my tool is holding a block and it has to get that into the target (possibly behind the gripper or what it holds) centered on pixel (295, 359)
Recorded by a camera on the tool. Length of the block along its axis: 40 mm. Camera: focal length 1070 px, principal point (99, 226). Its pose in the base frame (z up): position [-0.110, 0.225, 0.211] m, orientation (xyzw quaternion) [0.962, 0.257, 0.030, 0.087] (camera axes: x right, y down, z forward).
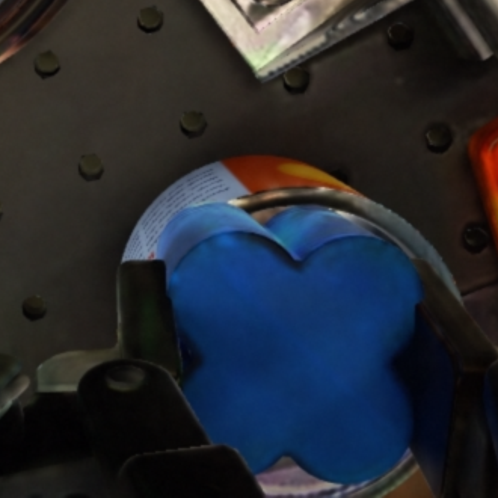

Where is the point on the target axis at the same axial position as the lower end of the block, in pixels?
(299, 365)

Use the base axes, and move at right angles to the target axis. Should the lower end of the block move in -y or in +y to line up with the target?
-y

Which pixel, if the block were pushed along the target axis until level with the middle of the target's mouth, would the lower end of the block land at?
(253, 298)

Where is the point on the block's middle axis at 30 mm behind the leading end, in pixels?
(282, 344)

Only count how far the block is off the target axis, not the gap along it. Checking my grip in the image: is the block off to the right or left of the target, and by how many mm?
Left, 8 mm

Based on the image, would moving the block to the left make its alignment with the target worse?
Yes

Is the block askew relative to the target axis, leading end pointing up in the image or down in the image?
down

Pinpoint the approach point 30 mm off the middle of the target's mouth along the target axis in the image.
(332, 416)

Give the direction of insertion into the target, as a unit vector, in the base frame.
[0.00, 0.00, -1.00]

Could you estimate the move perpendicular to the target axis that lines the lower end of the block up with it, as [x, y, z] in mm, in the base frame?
[12.9, -5.9, 0.0]

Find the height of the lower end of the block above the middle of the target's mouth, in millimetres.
4 mm

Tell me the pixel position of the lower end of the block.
(256, 303)

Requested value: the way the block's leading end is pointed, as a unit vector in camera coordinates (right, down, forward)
[0.01, -0.13, 0.99]

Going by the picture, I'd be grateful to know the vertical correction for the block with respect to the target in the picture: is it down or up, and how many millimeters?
Down, 12 mm

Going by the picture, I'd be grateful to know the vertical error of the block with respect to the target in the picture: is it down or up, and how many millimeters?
Up, 12 mm

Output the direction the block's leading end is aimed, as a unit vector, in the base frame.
[0.05, -0.03, -1.00]
